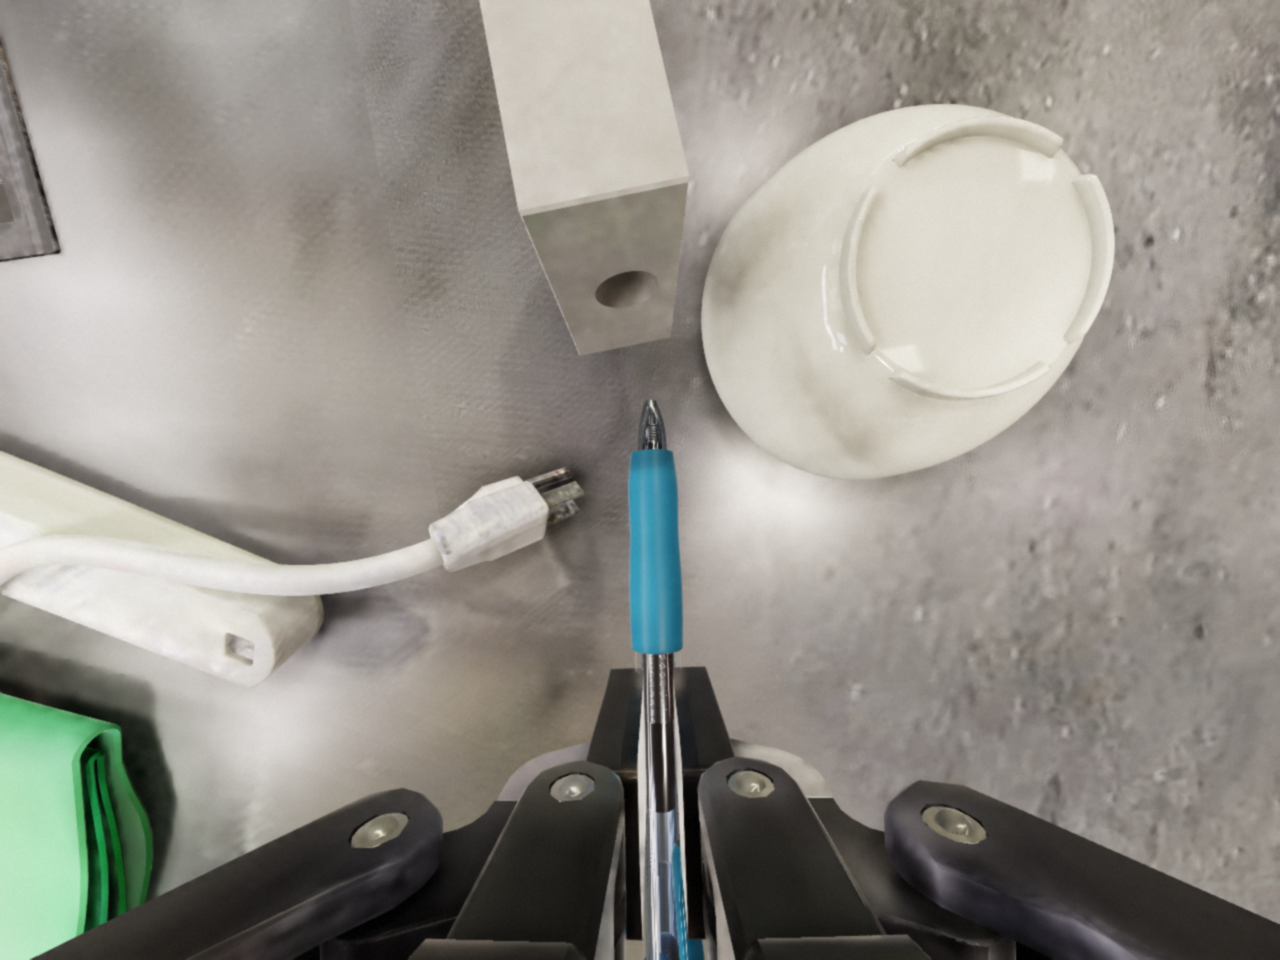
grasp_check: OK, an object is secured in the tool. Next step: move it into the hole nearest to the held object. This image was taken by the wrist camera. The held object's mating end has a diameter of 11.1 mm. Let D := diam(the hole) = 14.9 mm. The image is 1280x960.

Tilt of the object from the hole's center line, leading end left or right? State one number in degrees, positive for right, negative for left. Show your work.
Leading end at (650, 401)
50 mm back along its center line: (657, 627)
If it were straight, that would be at (695, 620)
The difference has a component of 38.3 px left
At about 4.63 px/mm, that's 38.3 / 4.63 = 8.3 mm
Its back end leans asin(8.3 / 50) = 10° that way, so its leading end points right
=> 10

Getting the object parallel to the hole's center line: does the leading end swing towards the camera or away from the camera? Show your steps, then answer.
If it were straight, the object would be seen about 75° from end-on
It's seen about 71° from end-on
Its back end leans 75 - 71 = 4° towards the camera, so its leading end points away from the camera
=> towards

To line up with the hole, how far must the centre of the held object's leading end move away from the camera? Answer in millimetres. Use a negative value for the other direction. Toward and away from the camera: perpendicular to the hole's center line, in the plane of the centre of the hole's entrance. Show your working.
Leading end at (650, 401), hole at (627, 290)
Gap along the axis ≈ 25.7 mm
Pushed straight in, it lands at (628, 297)
Its miss has a component of 6.8 px away from the camera
Scale that way ≈ 2.21 px/mm
Offset = 6.8 / 2.21 = 3.1 mm
=> -3.1
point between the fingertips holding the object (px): (659, 717)
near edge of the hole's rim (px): (623, 272)
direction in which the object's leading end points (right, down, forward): [-0.03, -0.99, 0.16]
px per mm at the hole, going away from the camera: 2.3
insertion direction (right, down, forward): [-0.20, -0.98, 0.10]
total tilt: 10°
